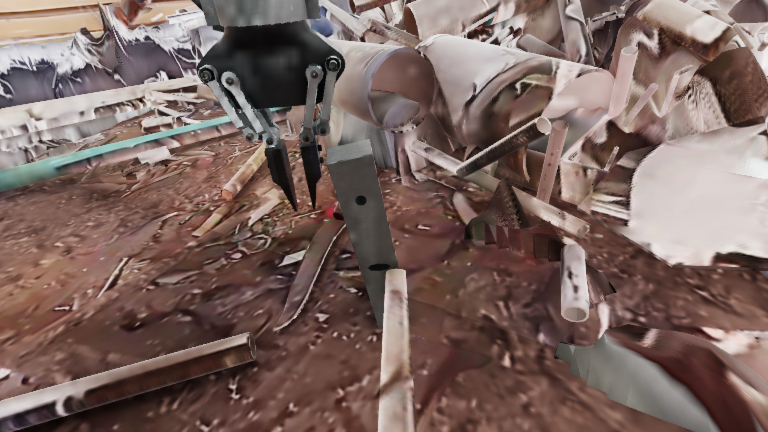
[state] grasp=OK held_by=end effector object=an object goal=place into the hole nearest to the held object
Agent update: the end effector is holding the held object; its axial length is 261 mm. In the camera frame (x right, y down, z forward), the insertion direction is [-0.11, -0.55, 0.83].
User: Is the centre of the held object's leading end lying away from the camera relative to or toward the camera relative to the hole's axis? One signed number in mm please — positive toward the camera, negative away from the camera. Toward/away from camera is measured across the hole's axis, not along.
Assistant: 1.3

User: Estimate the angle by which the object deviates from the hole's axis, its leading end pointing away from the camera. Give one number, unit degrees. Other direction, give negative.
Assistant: 17

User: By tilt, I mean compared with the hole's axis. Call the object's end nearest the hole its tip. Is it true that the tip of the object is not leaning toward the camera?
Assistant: Yes

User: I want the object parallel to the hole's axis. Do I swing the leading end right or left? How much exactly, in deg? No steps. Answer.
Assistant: left, 6 degrees

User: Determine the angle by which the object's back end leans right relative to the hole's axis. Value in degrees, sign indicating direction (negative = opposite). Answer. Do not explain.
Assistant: -6
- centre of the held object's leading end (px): x=395, y=271
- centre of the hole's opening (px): x=379, y=267
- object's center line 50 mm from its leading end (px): x=396, y=310
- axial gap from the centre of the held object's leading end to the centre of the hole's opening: 8.7 mm
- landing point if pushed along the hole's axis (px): x=394, y=263
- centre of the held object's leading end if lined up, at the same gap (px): x=380, y=275
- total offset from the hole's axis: 11.4 mm
